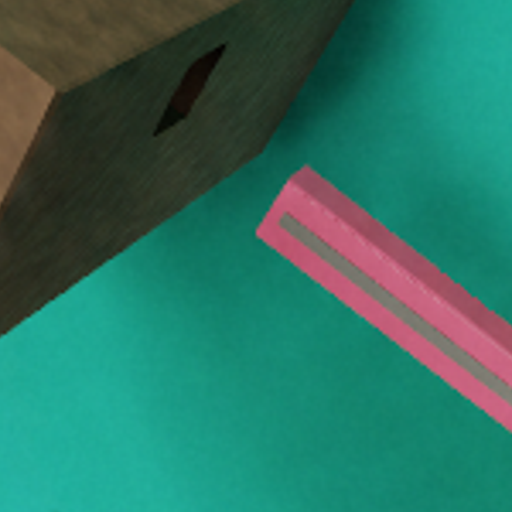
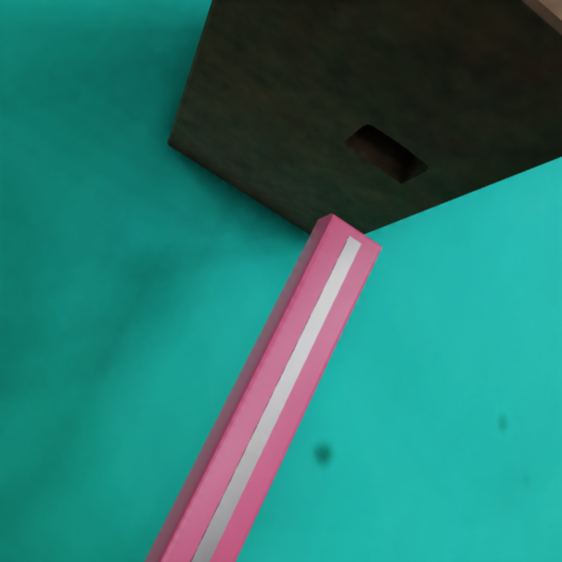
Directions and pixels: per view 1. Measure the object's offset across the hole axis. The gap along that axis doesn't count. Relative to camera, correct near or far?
Far
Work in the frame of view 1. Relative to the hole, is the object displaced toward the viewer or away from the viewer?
Toward the viewer
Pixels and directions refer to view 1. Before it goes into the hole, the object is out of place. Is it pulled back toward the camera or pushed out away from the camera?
Pulled back
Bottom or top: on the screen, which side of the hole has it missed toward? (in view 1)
bottom
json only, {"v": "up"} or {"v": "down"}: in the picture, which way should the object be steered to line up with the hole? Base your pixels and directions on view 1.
{"v": "up"}
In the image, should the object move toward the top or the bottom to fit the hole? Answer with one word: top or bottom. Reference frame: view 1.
top
